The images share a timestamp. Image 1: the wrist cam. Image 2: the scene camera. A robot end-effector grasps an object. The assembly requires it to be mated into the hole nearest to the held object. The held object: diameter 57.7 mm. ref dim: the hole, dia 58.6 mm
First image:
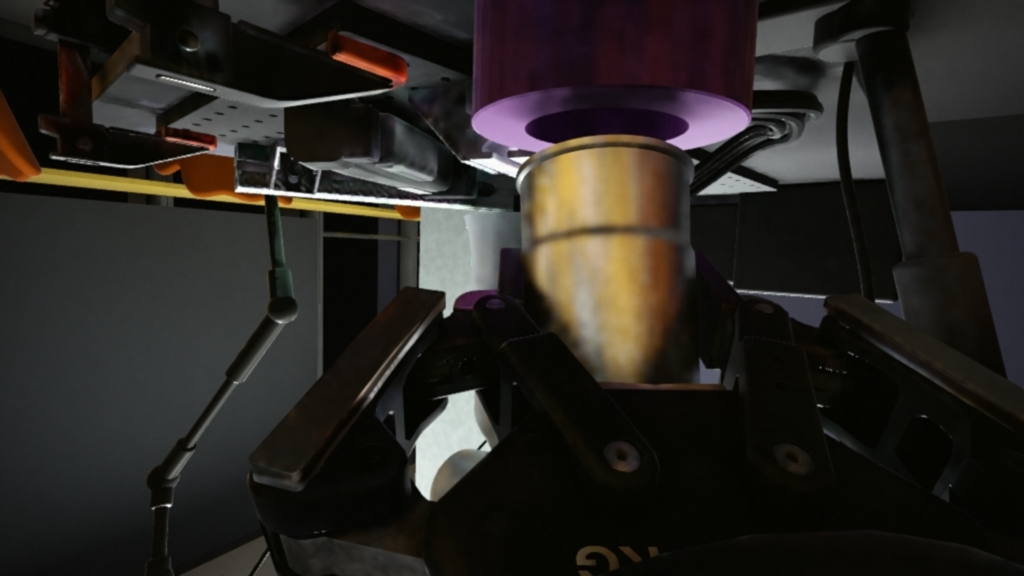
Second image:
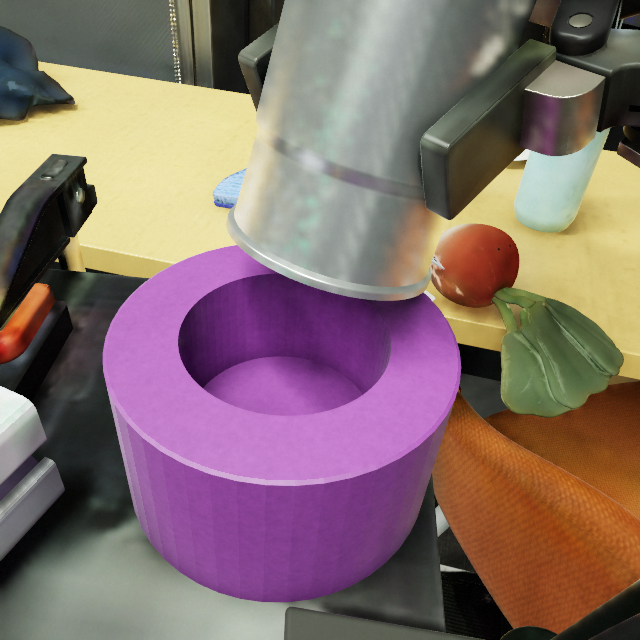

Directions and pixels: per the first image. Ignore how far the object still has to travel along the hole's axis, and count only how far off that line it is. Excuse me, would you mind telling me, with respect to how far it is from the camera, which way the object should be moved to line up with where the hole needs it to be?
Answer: Farther from the camera

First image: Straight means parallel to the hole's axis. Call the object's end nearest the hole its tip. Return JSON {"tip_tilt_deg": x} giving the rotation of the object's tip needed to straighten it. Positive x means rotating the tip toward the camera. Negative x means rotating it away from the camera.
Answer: {"tip_tilt_deg": 16}

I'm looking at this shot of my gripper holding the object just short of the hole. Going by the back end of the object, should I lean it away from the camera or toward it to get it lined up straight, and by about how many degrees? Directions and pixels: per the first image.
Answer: Away from the camera, 16°

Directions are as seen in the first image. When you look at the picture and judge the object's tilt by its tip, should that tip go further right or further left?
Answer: The tip should go further right.
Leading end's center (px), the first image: [602, 179]
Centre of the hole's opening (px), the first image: [604, 130]
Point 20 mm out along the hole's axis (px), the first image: [602, 186]
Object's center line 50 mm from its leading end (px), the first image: [605, 328]
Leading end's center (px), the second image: [329, 247]
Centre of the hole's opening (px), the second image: [286, 335]
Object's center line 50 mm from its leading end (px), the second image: [390, 57]
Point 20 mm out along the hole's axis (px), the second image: [288, 276]
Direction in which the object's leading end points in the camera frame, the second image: [-0.28, 0.84, 0.46]
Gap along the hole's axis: 0.0203 m
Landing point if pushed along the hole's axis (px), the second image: [324, 304]
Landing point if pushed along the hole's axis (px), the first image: [604, 117]

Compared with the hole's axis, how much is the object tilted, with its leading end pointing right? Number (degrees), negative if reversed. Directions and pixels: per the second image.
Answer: -12
